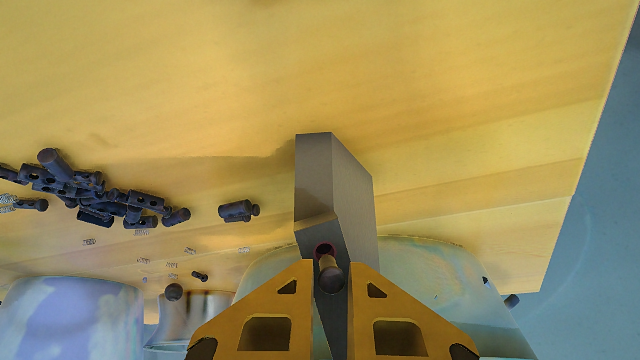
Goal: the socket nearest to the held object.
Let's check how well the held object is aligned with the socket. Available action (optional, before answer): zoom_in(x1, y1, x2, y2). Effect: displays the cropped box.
zoom_in(290, 190, 390, 290)
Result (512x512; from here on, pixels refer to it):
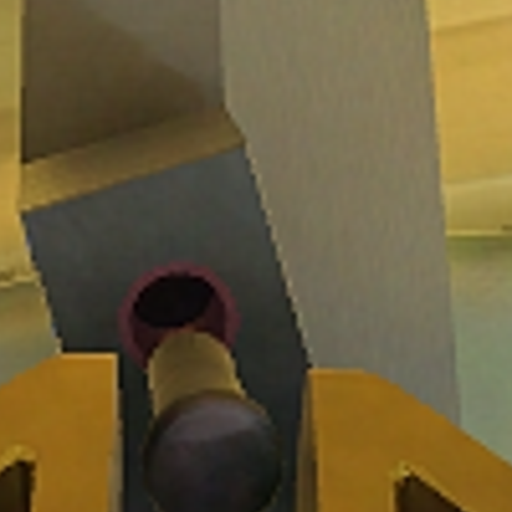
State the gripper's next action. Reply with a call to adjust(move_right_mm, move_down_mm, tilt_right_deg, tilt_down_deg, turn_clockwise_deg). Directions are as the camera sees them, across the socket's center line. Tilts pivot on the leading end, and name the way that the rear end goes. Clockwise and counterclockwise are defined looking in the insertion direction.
adjust(0.2, 0.2, 0, -1, 0)
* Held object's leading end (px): (190, 371)
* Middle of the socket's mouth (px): (178, 321)
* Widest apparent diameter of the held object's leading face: 87 px
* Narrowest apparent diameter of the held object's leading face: 83 px
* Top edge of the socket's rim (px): (178, 272)
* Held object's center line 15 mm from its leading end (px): (211, 457)
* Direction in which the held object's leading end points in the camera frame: [-0.06, -0.09, 0.99]
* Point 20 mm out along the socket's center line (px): (202, 411)
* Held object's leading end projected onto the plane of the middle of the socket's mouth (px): (176, 318)
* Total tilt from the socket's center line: 1°
